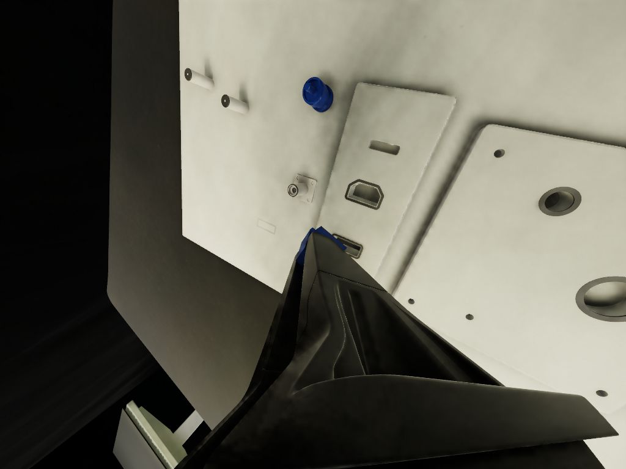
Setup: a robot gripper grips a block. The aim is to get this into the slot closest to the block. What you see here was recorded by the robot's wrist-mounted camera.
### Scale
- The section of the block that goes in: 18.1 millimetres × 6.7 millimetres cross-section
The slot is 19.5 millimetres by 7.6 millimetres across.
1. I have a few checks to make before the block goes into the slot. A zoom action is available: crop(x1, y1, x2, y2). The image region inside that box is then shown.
crop(300, 170, 400, 270)
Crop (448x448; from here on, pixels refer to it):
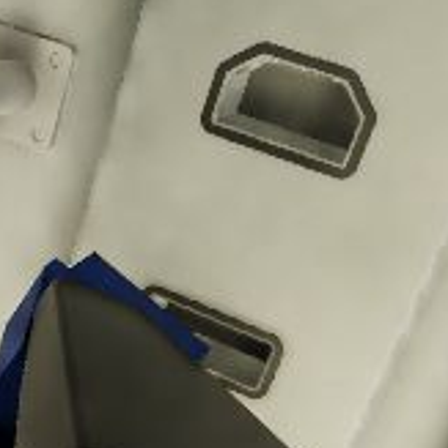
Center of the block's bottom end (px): (137, 318)
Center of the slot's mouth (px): (203, 341)
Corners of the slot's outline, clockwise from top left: (152, 295), (272, 346), (255, 389), (138, 337)
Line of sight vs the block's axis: 30.9°
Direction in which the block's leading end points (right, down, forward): [0.46, -0.32, 0.83]
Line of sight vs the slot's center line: 25.4°
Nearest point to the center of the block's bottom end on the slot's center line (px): (136, 413)
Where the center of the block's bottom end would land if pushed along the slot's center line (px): (206, 262)
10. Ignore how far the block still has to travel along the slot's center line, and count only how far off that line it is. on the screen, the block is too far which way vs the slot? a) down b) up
b
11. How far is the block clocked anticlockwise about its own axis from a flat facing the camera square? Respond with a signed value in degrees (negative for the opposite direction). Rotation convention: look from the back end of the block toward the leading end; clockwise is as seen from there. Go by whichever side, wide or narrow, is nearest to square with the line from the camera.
8.6
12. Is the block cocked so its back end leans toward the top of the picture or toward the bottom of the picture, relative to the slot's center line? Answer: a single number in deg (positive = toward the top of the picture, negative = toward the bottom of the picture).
-3.4
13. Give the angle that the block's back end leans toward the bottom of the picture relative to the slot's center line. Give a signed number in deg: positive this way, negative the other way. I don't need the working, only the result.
3.4
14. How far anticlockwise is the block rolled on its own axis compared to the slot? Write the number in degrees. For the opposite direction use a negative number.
-18.4
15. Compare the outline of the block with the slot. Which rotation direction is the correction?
Counterclockwise
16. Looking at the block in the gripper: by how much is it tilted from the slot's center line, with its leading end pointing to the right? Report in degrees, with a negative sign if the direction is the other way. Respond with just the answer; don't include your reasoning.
1.4
